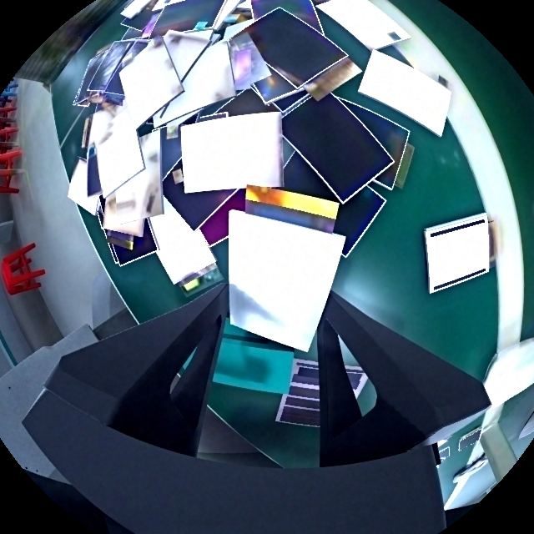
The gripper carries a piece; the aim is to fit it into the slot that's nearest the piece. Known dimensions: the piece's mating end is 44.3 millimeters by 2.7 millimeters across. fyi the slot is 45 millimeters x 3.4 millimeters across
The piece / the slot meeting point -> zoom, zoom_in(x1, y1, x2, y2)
zoom_in(110, 130, 410, 430)
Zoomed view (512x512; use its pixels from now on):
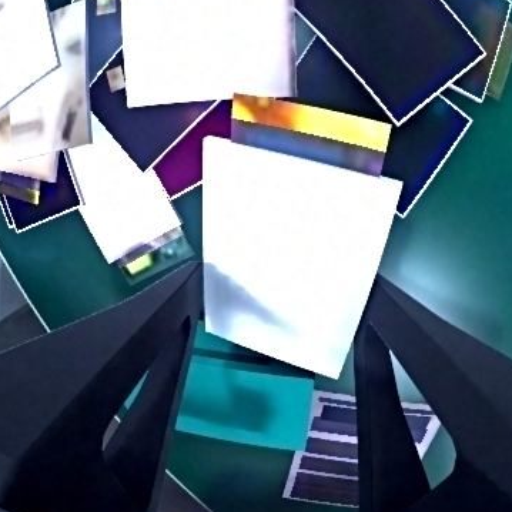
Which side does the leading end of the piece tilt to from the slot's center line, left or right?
Left
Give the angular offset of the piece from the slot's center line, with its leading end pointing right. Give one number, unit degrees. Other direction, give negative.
-7
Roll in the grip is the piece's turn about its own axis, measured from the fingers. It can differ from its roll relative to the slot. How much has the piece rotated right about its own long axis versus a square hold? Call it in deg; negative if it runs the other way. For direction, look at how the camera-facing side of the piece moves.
-19
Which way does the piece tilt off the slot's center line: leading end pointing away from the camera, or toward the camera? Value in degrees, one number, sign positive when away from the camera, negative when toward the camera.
1
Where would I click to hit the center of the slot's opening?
(207, 353)
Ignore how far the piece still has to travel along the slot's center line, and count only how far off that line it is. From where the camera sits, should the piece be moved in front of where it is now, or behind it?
behind
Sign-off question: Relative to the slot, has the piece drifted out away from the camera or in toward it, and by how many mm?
In toward the camera, 11.7 mm
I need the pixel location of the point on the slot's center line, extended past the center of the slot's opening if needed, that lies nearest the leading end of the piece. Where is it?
(203, 333)
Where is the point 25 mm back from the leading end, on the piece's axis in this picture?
(279, 294)
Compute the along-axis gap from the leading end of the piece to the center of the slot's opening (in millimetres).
10.6 mm
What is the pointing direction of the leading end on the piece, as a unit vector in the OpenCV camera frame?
[-0.09, 0.83, 0.55]
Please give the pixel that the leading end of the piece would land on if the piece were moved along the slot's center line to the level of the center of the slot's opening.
(271, 372)
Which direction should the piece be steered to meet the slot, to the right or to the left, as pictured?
It should be steered to the left.
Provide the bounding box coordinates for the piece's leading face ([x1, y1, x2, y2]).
[206, 326, 337, 379]
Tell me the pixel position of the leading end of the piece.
(270, 353)
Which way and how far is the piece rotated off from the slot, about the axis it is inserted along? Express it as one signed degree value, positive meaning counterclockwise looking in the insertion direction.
-12°
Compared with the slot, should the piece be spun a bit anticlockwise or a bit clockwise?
anticlockwise
